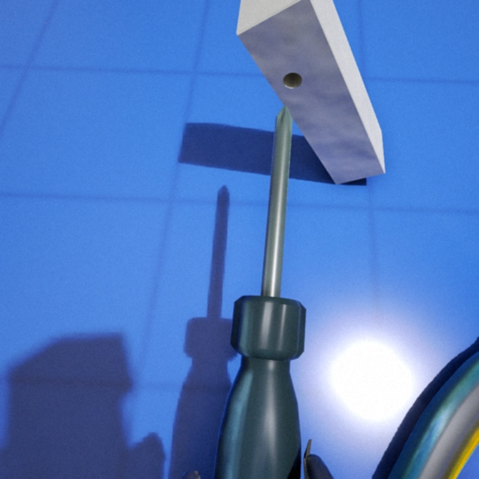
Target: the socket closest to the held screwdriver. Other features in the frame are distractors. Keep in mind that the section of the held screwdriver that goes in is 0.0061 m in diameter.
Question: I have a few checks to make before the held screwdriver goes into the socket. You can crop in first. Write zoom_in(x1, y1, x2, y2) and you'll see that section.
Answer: zoom_in(210, 50, 340, 180)
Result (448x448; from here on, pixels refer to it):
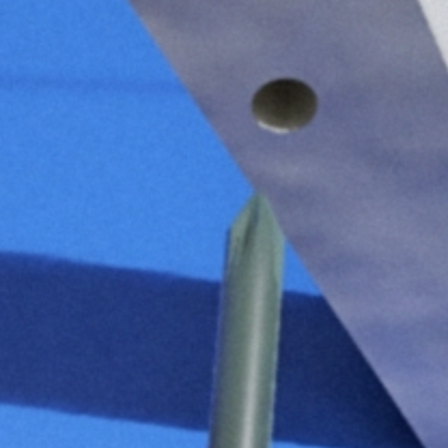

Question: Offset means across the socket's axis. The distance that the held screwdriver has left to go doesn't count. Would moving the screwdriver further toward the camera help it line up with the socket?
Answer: Yes

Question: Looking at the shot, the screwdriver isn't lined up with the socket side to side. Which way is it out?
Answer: Left

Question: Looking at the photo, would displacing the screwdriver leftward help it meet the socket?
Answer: No

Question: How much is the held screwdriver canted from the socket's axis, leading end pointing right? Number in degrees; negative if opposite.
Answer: 1

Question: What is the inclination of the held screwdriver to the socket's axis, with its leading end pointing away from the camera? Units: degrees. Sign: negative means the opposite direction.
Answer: -8
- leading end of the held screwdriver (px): [258, 195]
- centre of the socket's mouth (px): [284, 106]
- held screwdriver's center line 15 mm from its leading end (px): [248, 322]
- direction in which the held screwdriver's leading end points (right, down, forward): [0.10, -0.96, 0.26]
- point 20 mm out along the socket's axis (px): [277, 254]
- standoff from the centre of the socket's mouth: 9.7 mm
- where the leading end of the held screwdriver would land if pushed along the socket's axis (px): [262, 127]
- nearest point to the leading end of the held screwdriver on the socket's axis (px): [281, 175]
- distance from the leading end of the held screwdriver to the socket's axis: 3.5 mm
